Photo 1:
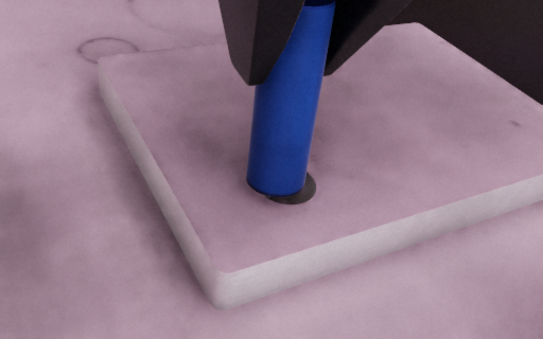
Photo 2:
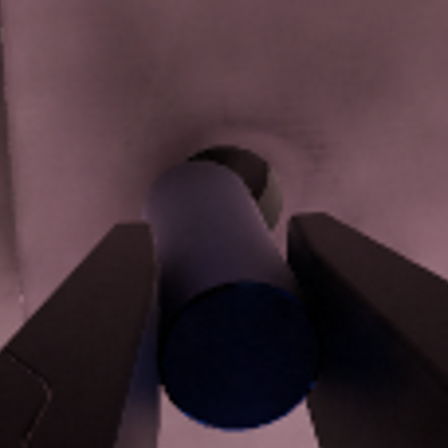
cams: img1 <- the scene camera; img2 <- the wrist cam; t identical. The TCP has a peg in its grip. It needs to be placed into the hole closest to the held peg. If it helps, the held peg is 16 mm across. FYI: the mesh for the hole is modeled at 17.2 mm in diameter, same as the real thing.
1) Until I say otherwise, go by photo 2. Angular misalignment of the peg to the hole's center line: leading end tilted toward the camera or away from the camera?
away

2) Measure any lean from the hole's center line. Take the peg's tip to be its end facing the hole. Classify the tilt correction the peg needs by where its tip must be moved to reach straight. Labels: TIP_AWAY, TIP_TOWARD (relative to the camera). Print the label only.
TIP_TOWARD

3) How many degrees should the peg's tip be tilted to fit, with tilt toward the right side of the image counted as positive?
2°

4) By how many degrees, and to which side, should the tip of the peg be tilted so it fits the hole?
2° to the right

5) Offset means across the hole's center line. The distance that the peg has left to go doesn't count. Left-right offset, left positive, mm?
4 mm

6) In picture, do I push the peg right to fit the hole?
Yes
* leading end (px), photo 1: [275, 181]
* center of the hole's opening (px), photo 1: [285, 182]
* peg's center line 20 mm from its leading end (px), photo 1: [284, 116]
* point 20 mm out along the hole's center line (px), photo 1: [298, 123]
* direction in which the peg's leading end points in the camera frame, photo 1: [-0.11, 0.83, 0.55]
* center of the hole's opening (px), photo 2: [223, 203]
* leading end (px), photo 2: [197, 213]
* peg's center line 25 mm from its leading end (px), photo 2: [215, 272]
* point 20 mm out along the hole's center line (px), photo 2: [239, 261]
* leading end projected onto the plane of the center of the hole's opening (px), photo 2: [196, 207]
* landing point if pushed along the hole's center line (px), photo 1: [274, 187]
